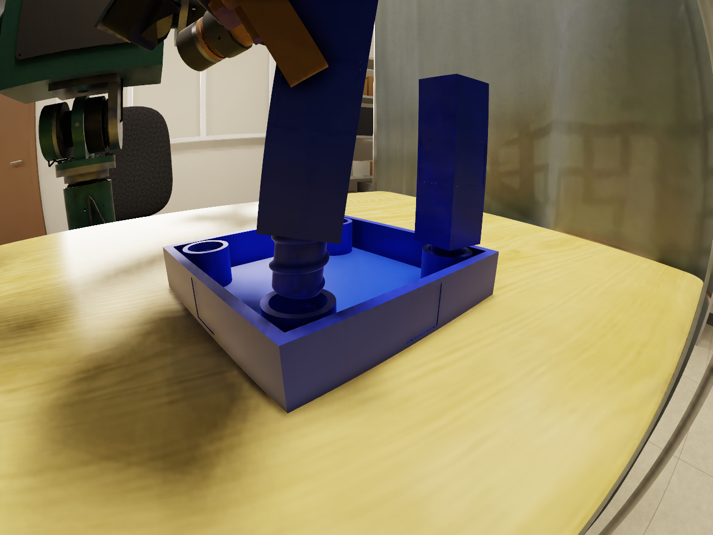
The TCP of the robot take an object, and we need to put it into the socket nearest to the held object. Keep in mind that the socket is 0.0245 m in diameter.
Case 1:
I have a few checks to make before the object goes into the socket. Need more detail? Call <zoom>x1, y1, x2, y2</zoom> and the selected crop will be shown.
<zoom>150, 100, 450, 400</zoom>
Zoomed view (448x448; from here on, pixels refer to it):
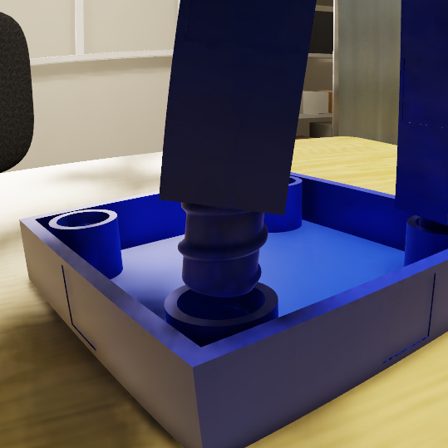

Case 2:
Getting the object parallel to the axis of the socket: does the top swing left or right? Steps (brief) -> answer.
Lower end at [218, 282]
50 mm back along its center line: [239, 95]
If it were straight, that would be at [211, 93]
The difference has a component of 28.2 px right
At about 4.06 px/mm, that's 28.2 / 4.06 = 6.9 mm
Its top leans asin(6.9 / 50) = 8° that way, so its lower end points left
Final answer: left

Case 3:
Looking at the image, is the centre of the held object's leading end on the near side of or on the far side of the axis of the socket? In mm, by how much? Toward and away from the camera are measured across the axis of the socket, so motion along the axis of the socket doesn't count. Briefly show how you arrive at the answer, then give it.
Lower end at [218, 282], socket at [221, 299]
Gap along the axis ≈ 5.4 mm
Pushed straight in, it lands at [220, 300]
Its miss has a component of 0.6 px to the near side
Scale that way ≈ 1.52 px/mm
Offset = 0.6 / 1.52 = 0.4 mm
Final answer: near side, 0.4 mm

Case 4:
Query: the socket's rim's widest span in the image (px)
89 px

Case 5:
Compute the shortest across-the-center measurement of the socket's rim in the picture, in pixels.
37 px

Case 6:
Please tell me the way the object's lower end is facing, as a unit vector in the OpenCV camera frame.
[-0.15, 0.93, 0.33]

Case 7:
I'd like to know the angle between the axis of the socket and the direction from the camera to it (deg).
65 deg

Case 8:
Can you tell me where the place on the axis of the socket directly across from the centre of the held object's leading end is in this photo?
[219, 281]
